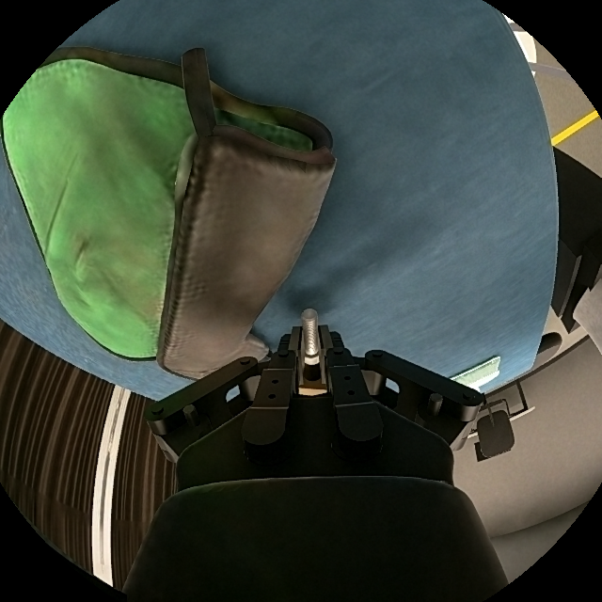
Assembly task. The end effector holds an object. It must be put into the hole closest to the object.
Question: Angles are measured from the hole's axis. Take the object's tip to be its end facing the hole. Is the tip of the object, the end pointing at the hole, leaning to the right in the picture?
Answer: No
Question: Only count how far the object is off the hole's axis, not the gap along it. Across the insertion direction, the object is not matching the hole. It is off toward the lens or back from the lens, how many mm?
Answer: Back from the lens, 11 mm.
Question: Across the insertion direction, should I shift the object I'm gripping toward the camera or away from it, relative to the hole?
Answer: I should shift it toward the camera.
